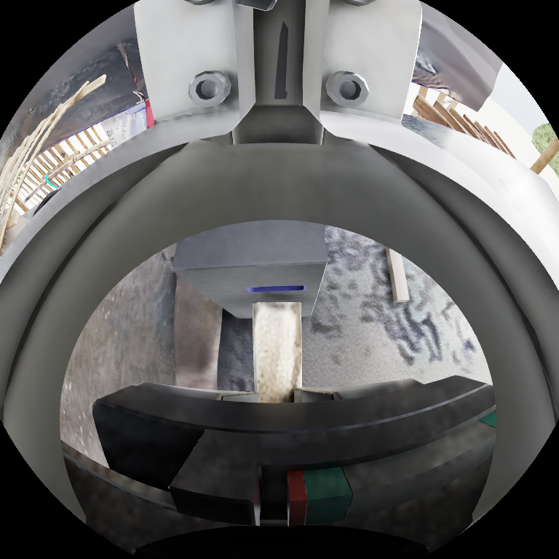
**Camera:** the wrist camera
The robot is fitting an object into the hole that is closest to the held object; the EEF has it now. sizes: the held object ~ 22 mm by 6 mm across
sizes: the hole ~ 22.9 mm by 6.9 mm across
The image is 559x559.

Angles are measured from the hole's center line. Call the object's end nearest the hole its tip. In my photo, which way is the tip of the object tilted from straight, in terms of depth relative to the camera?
Toward the camera
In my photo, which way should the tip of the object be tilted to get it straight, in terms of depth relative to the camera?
Away from the camera
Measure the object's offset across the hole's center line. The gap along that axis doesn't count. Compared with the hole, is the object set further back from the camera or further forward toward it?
Further back
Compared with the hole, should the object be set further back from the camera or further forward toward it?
Further forward
